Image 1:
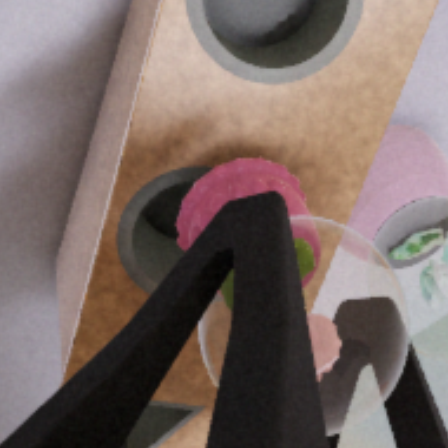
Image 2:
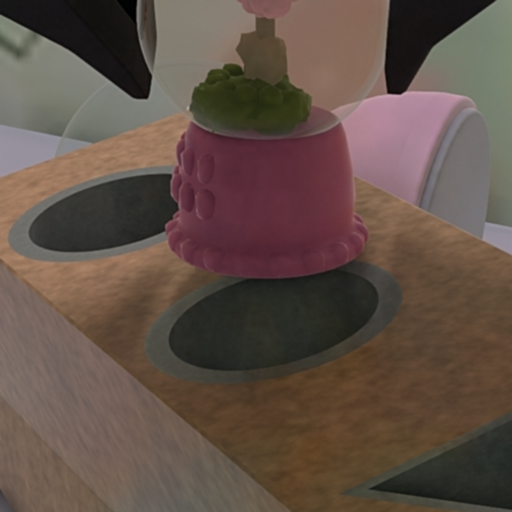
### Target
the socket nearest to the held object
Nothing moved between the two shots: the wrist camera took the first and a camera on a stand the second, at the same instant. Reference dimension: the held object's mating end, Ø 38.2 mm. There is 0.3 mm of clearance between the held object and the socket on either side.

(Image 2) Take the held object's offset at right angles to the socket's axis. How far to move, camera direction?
16.3 mm toward the camera.

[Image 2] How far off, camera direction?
16.3 mm too far from the camera.

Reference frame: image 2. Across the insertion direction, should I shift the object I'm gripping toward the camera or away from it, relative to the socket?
I should shift it toward the camera.

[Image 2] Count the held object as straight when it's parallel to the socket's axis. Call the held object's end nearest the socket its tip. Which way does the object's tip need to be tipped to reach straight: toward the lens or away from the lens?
Away from the lens, by 3°.

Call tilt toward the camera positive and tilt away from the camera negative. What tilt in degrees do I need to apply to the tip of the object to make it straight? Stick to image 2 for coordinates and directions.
-3°

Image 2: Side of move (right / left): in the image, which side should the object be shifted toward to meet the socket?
Left

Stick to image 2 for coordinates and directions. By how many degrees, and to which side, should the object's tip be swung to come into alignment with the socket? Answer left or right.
13 degrees, right

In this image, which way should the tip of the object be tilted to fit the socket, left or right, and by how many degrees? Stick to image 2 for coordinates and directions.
Right, 13 degrees
